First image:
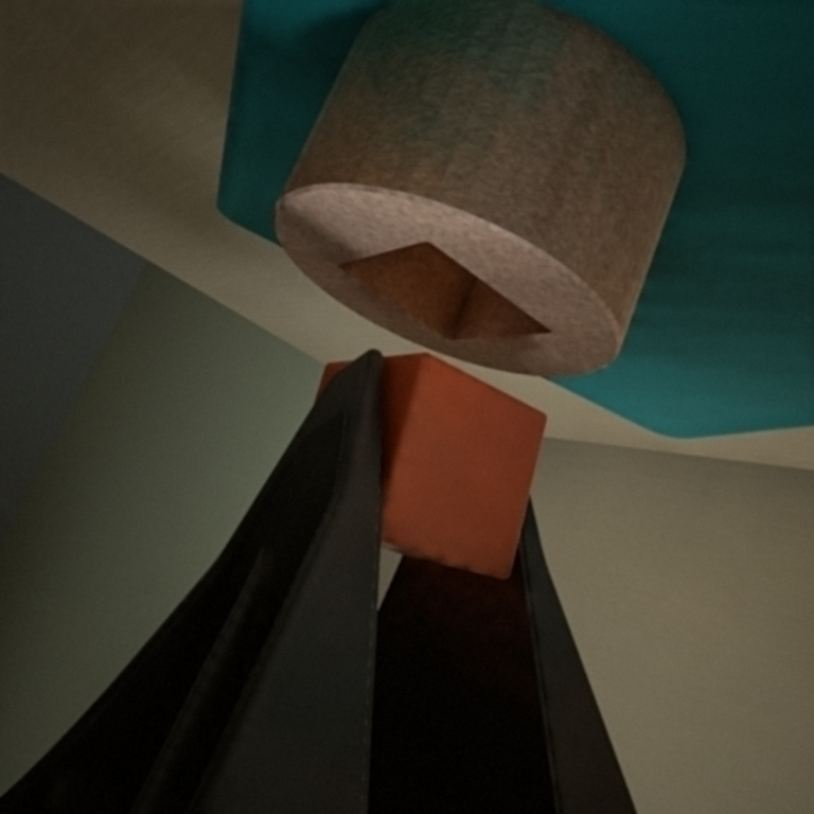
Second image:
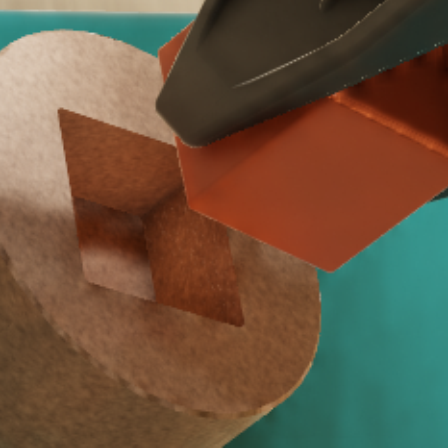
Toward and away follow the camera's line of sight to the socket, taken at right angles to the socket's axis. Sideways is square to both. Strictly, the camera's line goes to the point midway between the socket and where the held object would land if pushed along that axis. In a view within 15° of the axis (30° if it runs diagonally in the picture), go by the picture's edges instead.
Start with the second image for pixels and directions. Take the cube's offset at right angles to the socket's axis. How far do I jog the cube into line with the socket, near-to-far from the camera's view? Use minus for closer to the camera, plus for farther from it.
-4.8 mm
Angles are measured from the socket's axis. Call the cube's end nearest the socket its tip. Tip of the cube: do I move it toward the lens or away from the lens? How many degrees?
Away from the lens, 6°
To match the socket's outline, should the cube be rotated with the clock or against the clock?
against
